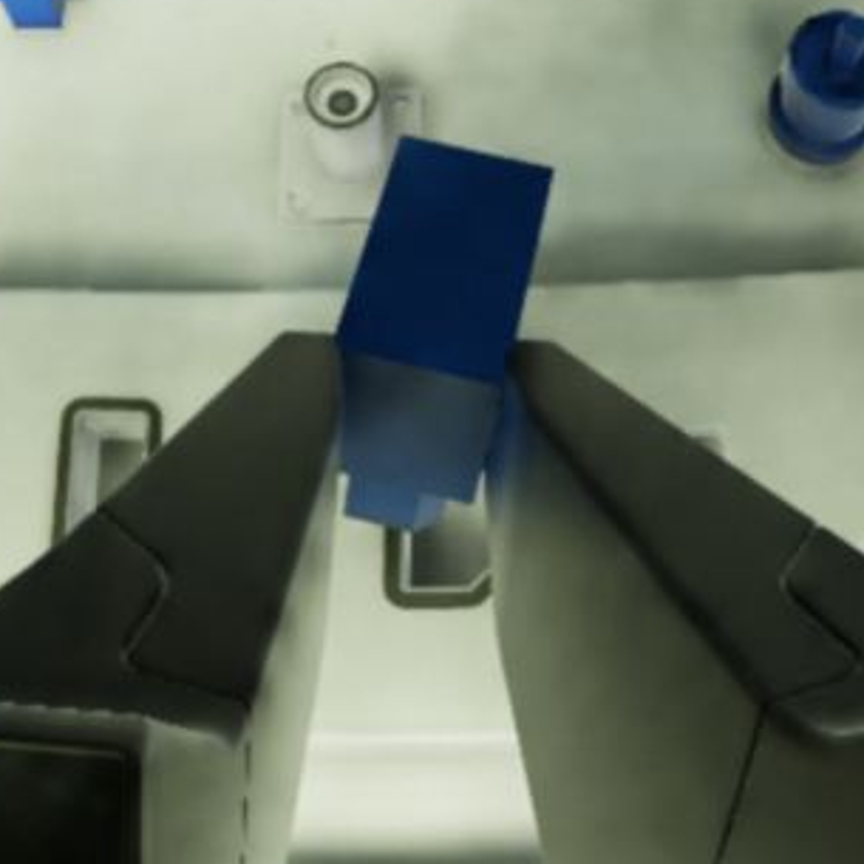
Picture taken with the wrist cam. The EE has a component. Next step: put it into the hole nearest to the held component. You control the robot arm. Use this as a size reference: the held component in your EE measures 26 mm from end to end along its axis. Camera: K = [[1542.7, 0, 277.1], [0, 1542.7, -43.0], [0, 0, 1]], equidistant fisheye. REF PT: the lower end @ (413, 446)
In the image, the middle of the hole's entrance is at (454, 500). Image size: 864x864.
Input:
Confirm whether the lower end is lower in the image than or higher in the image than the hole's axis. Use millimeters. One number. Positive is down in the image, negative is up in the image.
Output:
2
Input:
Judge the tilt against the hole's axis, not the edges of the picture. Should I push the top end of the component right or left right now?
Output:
Left
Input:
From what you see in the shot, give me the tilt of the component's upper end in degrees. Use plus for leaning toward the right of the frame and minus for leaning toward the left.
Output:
8°
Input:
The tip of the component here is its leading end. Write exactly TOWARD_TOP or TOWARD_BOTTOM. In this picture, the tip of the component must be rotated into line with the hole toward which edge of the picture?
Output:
TOWARD_TOP
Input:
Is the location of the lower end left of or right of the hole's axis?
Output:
left
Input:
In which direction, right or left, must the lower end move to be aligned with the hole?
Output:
right
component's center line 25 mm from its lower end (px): (447, 263)
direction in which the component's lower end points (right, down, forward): [-0.03, 0.77, 0.64]
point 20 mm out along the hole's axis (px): (452, 455)
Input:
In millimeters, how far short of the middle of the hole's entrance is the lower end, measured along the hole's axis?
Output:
Hard to tell when looking along the axis: roughly 24 to 42 mm. A look from the side would help.
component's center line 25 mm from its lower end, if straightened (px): (401, 359)
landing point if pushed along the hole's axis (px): (424, 522)
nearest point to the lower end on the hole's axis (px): (451, 419)
